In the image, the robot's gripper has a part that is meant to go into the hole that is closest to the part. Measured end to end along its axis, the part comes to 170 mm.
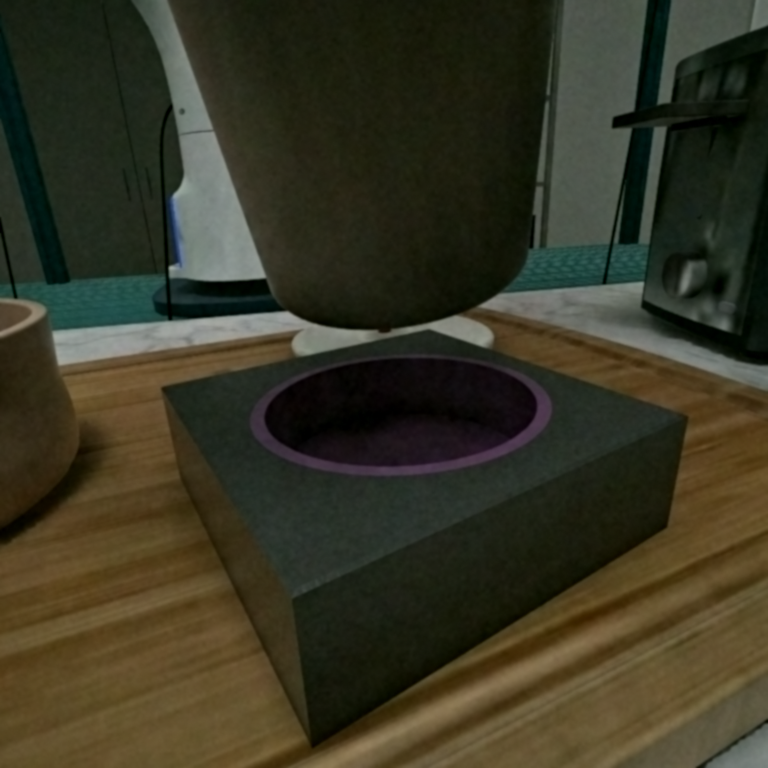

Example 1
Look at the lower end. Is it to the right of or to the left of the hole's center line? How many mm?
0 mm
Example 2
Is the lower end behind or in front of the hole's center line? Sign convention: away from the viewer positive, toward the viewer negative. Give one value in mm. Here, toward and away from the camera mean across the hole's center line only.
15
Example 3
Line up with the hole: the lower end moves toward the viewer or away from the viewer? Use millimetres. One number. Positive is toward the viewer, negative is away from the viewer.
15
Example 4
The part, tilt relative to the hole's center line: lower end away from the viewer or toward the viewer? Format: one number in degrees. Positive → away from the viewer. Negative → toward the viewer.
18
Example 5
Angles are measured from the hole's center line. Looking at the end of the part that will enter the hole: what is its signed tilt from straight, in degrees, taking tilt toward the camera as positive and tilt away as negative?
-18°
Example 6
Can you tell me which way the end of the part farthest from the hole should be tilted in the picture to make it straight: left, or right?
Right
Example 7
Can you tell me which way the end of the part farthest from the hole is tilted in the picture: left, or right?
Left
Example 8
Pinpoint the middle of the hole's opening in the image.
[400, 399]
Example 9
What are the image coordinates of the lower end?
[398, 264]
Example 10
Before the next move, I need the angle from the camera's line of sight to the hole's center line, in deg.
67°
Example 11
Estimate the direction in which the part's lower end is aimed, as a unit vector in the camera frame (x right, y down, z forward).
[0.12, 0.77, 0.62]
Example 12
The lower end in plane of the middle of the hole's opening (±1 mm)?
no
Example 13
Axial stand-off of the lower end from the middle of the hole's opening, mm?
35 mm
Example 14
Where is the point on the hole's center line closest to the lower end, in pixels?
[396, 273]
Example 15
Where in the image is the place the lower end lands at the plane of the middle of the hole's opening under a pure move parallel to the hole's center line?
[401, 380]
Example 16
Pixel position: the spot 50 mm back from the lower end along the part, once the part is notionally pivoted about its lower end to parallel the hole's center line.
[391, 60]
